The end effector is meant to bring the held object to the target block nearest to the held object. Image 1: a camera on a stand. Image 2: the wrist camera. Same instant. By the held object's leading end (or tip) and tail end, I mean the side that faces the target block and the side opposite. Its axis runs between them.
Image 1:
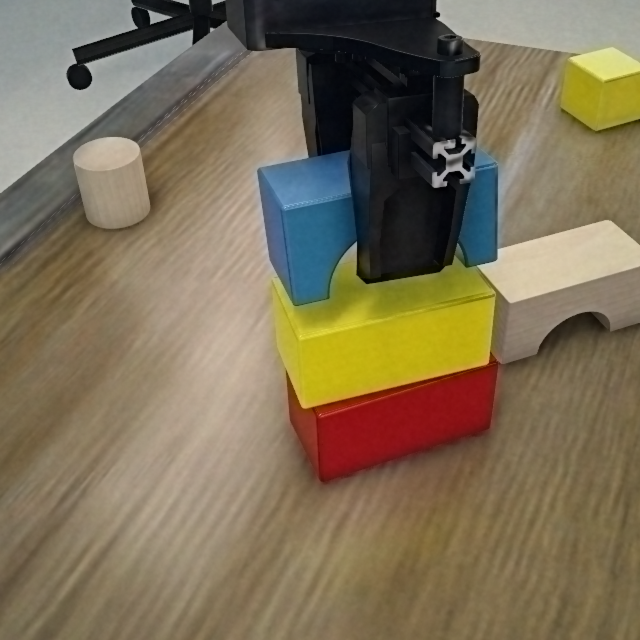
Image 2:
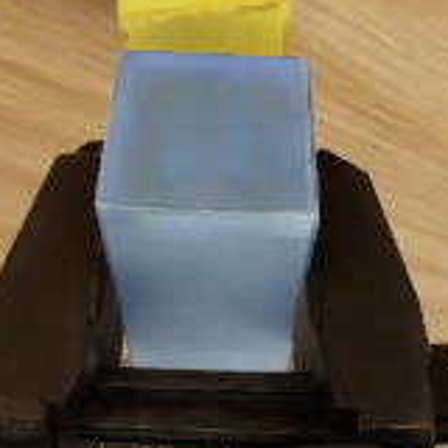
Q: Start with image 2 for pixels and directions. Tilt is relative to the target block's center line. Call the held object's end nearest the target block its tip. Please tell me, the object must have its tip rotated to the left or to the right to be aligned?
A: To the left.

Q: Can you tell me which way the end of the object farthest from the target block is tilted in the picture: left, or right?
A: Left

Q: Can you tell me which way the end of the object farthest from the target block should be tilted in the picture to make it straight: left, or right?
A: Right
